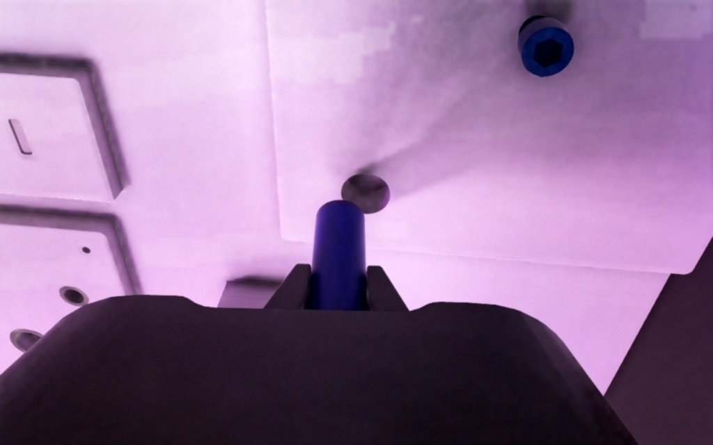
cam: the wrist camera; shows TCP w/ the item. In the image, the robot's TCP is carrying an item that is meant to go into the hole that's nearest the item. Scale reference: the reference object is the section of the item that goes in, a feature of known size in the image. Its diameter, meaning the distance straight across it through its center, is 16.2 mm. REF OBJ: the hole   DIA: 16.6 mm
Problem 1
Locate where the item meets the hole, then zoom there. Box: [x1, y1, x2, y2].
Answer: [270, 160, 470, 360]
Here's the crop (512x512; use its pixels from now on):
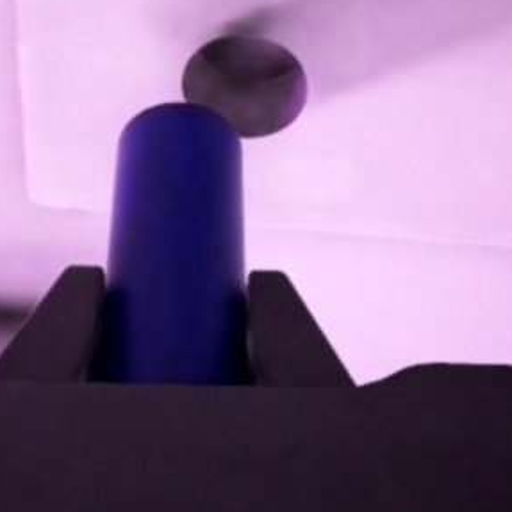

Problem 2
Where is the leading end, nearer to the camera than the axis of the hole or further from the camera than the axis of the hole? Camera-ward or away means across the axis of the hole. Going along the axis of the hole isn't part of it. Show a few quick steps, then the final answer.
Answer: Leading end at [179, 150], hole at [244, 88]
Gap along the axis ≈ 11.8 mm
Pushed straight in, it lands at [189, 97]
Its miss has a component of 17.5 px further from the camera
Scale that way ≈ 6.01 px/mm
Offset = 17.5 / 6.01 = 2.9 mm
Final answer: further

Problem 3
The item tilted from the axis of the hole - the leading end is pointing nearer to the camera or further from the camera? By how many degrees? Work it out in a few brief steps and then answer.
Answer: If it were straight, the item would be seen about 38° from end-on
It's seen about 38° from end-on
Its rear end leans 38 - 38 = 0°
Final answer: 0 deg

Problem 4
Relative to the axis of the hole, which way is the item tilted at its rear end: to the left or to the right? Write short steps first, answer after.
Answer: Leading end at [179, 150]
30 mm back along its center line: [172, 314]
If it were straight, that would be at [149, 313]
The difference has a component of 22.4 px to the right
At about 8.96 px/mm, that's 22.4 / 8.96 = 2.5 mm
Its rear end leans asin(2.5 / 30) = 5° that way, so its leading end points to the left
Final answer: right

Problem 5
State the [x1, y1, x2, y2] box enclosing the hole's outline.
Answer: [183, 35, 307, 137]

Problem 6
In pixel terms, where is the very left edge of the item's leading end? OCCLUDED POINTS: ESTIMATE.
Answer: [117, 143]

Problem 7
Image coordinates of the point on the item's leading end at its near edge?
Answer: [187, 99]

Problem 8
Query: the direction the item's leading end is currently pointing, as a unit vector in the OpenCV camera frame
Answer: [0.01, -0.62, 0.79]

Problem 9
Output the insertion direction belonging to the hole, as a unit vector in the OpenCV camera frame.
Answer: [0.09, -0.62, 0.78]

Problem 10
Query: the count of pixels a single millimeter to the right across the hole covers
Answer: 7.5

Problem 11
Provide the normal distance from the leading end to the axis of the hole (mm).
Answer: 7.7 mm
